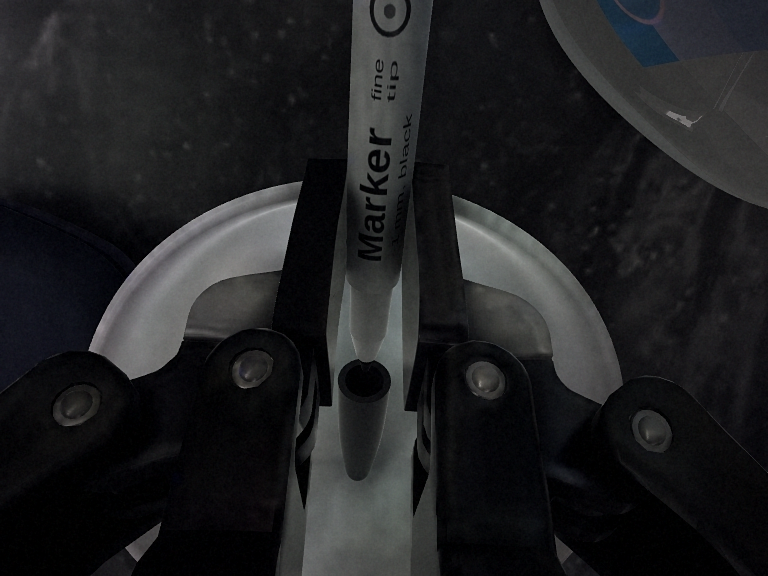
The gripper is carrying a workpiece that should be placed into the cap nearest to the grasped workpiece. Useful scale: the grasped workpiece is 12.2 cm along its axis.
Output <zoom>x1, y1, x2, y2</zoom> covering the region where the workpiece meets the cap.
<zoom>290, 310, 410, 430</zoom>
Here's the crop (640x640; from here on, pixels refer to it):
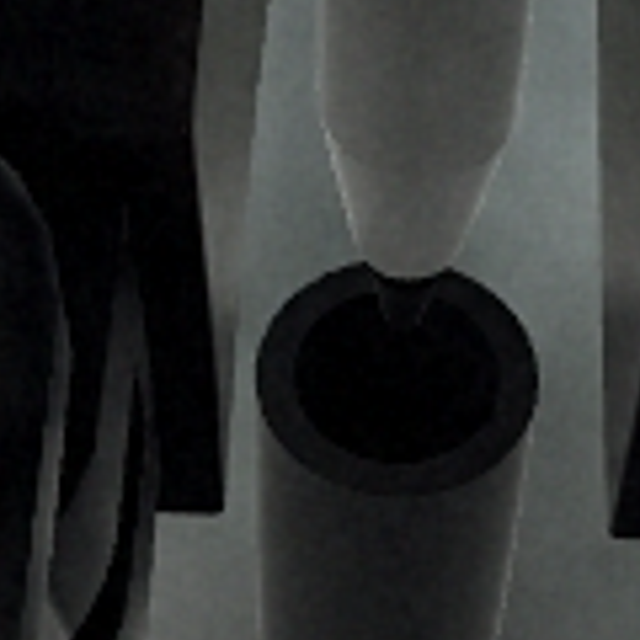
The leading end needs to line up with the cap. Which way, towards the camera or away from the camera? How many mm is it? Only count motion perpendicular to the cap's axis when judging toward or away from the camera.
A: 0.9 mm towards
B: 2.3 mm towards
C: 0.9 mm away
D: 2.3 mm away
B
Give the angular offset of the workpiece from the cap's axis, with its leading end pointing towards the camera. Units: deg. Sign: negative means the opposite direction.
-2
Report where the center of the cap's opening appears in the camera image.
x=397, y=374
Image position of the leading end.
x=402, y=323
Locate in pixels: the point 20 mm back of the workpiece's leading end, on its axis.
x=421, y=53
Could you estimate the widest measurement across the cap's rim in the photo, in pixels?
206 px
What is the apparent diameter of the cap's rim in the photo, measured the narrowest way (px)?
172 px
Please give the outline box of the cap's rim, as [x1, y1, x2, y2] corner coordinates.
[293, 290, 499, 463]
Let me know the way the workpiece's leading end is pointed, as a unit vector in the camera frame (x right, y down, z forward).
[-0.07, 0.66, 0.75]
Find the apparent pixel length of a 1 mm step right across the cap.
22.0
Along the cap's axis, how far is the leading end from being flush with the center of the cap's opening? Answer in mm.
0.8 mm
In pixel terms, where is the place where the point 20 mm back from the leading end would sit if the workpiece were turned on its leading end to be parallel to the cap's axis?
x=423, y=39
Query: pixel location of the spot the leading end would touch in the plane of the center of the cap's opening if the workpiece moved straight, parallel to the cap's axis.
x=401, y=333
